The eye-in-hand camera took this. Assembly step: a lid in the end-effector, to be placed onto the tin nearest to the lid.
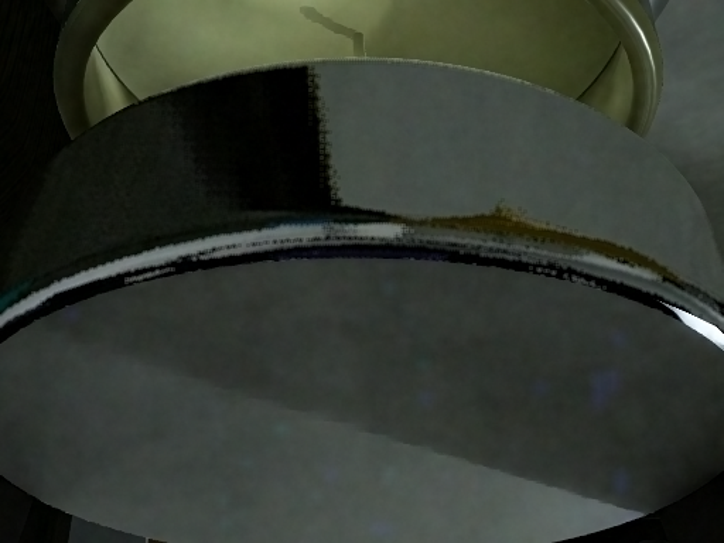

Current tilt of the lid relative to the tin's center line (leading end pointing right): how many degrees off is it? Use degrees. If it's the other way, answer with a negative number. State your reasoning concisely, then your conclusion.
Leading end at [359, 339]
10 mm back along its center line: [359, 436]
If it were straight, that would be at [360, 444]
The difference has a component of 0.8 px left
At about 11.02 px/mm, that's 0.8 / 11.02 = 0.1 mm
Its tail end leans asin(0.1 / 10) = 1° that way, so its leading end points right
Answer: 1
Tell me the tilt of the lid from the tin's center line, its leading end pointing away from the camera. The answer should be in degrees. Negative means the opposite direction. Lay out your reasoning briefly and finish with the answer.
If it were straight, the lid would be seen about 75° from end-on
It's seen about 59° from end-on
Its tail end leans 75 - 59 = 16° towards the camera, so its leading end points away from the camera
Answer: 16
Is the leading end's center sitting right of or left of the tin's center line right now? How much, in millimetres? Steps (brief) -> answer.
Leading end at [359, 339], tin at [359, 158]
Gap along the axis ≈ 20.1 mm
Pushed straight on, it lands at [358, 162]
Its miss has a component of 0.4 px left
Scale that way ≈ 9.11 px/mm
Offset = 0.4 / 9.11 = 0.0 mm
Answer: 0.0 mm
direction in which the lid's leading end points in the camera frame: [0.00, -0.80, 0.61]
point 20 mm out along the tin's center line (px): [360, 335]
